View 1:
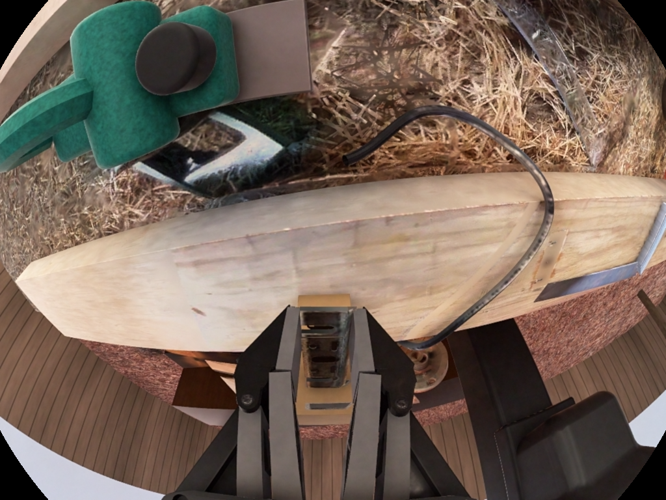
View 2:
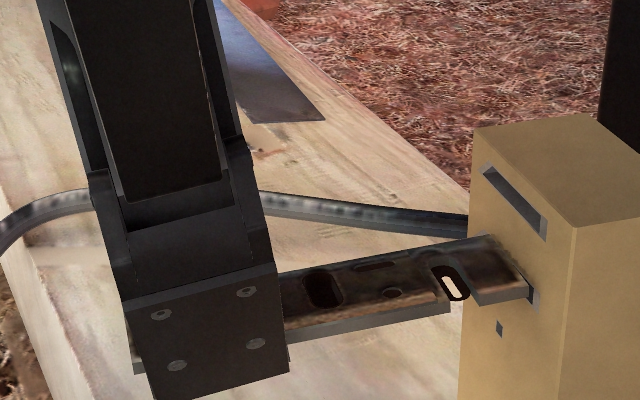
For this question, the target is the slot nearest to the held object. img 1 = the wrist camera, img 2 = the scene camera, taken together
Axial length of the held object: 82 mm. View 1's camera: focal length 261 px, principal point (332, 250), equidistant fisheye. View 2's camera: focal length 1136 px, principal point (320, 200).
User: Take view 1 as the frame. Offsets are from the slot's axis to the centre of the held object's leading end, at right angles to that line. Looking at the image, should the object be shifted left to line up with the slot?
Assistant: No

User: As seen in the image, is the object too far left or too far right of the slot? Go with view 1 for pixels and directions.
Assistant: Too far left

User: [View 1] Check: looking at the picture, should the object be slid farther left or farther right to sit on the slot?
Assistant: Farther right

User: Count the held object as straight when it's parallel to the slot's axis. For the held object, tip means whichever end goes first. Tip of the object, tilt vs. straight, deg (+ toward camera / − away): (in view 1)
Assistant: 3°

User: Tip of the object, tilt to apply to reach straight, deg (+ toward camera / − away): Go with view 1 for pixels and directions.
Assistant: -3°

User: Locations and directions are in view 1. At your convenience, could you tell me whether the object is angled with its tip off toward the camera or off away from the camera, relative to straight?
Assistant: Toward

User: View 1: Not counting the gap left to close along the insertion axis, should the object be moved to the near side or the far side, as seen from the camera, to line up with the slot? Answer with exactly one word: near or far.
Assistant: far

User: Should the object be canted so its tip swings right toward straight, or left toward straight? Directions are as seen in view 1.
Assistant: Right

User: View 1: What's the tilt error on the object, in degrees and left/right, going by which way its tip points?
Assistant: 3° left

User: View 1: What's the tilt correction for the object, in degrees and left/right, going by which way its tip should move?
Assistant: 3° right
